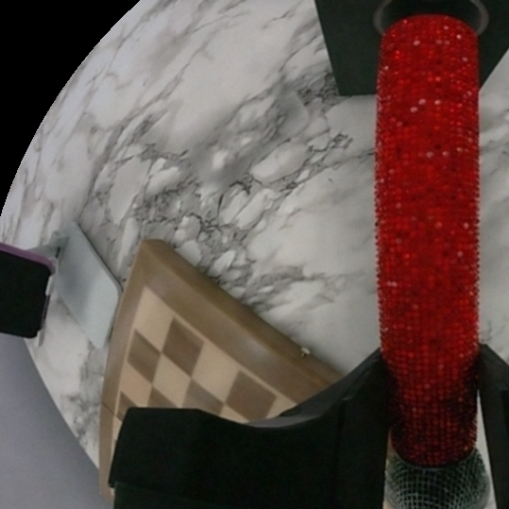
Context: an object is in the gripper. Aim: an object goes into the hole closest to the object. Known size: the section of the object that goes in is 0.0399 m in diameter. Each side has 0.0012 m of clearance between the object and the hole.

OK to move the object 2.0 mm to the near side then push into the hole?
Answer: Yes. It's already straight, so go ahead.
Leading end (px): (429, 37)
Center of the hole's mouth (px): (430, 20)
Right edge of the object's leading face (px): (475, 39)
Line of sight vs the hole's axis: 51°
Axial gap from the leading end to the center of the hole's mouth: 9.0 mm
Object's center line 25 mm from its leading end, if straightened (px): (427, 83)
